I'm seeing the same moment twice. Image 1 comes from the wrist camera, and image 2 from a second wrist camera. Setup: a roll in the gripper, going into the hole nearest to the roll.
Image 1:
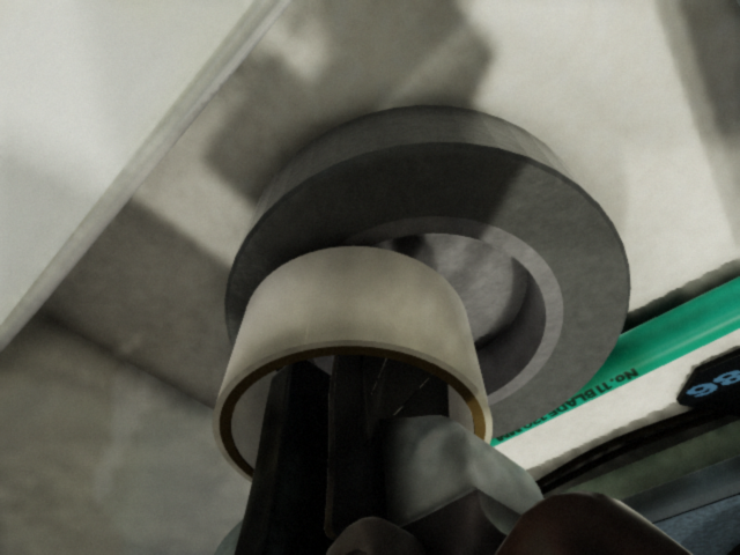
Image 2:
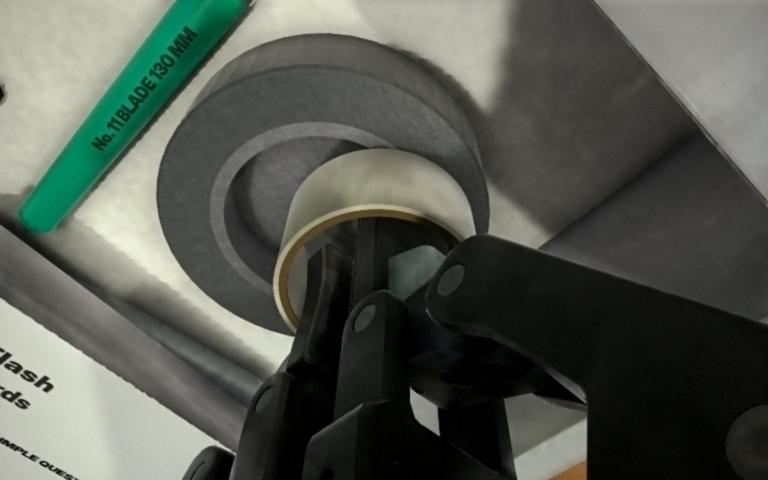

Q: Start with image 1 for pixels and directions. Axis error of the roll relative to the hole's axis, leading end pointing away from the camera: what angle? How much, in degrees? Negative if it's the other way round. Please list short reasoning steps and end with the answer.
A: Leading end at [356, 339]
10 mm back along its center line: [355, 378]
If it were straight, that would be at [355, 377]
The difference has a component of 0.4 px away from the camera
At about 3.75 px/mm, that's 0.4 / 3.75 = 0.1 mm
Its back end leans asin(0.1 / 10) = 1° that way, so its leading end points toward the camera
So: -1
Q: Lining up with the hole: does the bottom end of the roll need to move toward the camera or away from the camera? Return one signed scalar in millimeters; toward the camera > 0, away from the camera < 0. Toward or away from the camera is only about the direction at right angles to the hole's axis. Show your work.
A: Image 1: leading end at [356, 339], hole at [424, 335]
Image 2: leading end at [380, 231], hole at [323, 225]
Let g be the gap along the axis, d the offset away from image 1's camera, and s the offset to the right in image 1
s ≈ -13.9 mm
In image 1 it looks -0.9 mm out along the axis: 0.69 g + 0.72 d + 0.07 s = -0.9
In image 2 it looks -0.8 mm out along the axis: 0.58 g - 0.78 d + 0.25 s = -0.8
Solving: g = 2.1 mm, d = -1.9 mm
So: -1.9
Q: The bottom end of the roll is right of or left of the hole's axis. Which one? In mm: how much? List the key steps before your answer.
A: Leading end at [356, 339], hole at [424, 335]
Gap along the axis ≈ 2.1 mm
Pushed straight in, it lands at [356, 332]
Its miss has a component of 67.9 px left
Scale that way ≈ 4.89 px/mm
Offset = 67.9 / 4.89 = 13.9 mm
So: 13.9 mm left
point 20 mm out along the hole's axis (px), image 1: [435, 415]
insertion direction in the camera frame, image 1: [0.00, -0.59, 0.81]
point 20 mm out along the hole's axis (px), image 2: [315, 277]
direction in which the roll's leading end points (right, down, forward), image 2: [0.01, -0.58, 0.81]
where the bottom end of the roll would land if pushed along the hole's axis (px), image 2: [380, 226]
